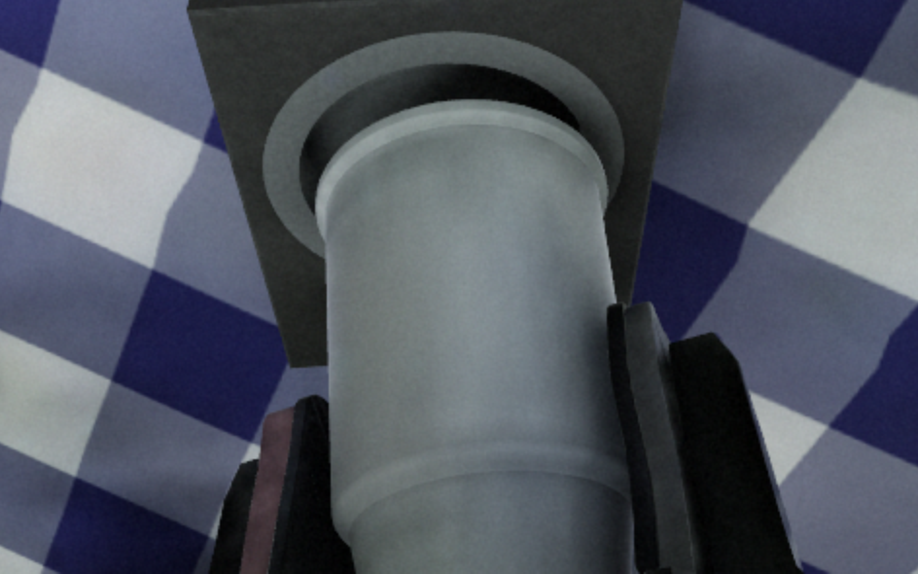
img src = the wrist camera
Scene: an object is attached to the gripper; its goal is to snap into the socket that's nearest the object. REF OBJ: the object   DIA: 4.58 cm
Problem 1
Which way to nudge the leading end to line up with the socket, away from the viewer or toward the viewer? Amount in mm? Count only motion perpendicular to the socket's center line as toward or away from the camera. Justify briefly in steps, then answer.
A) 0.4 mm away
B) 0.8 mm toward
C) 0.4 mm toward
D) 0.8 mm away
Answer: Leading end at (461, 201), socket at (444, 176)
Gap along the axis ≈ 6.7 mm
Pushed straight in, it lands at (458, 171)
Its miss has a component of 3.6 px toward the viewer
Scale that way ≈ 4.24 px/mm
Offset = 3.6 / 4.24 = 0.8 mm
Answer: D
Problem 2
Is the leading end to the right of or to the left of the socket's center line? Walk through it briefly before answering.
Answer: Leading end at (461, 201), socket at (444, 176)
Gap along the axis ≈ 6.7 mm
Pushed straight in, it lands at (458, 171)
Its miss has a component of 14.4 px to the right
Scale that way ≈ 6.09 px/mm
Offset = 14.4 / 6.09 = 2.4 mm
Answer: Right
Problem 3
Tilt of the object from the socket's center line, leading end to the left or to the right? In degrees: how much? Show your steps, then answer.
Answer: Leading end at (461, 201)
50 mm back along its center line: (489, 510)
If it were straight, that would be at (486, 501)
The difference has a component of 2.1 px to the right
At about 8.09 px/mm, that's 2.1 / 8.09 = 0.3 mm
Its tail end leans asin(0.3 / 50) = 0° that way
Answer: 0°
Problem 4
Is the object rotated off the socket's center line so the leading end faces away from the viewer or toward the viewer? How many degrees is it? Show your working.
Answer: Leading end at (461, 201)
50 mm back along its center line: (489, 510)
If it were straight, that would be at (486, 501)
The difference has a component of 8.9 px away from the viewer
At about 3.57 px/mm, that's 8.9 / 3.57 = 2.5 mm
Its tail end leans asin(2.5 / 50) = 3° that way, so its leading end points toward the viewer
Answer: Toward, 3°
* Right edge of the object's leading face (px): (605, 190)
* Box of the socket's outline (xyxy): [299, 64, 588, 266]
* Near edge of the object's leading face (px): (454, 98)
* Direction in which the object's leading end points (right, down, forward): [-0.06, -0.76, 0.65]
